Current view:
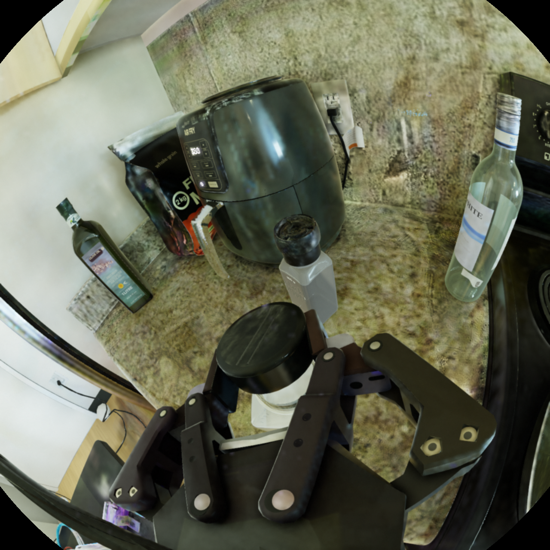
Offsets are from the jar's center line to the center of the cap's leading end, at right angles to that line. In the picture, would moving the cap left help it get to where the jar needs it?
Yes
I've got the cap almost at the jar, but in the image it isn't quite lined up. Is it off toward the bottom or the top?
bottom
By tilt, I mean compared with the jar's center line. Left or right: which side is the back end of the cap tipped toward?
Left
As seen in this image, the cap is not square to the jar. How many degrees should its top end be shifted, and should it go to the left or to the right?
11 degrees, to the right
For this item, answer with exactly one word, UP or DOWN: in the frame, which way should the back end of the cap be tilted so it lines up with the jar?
DOWN
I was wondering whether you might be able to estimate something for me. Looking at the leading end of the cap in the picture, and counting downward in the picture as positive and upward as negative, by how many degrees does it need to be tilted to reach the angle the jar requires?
-18°
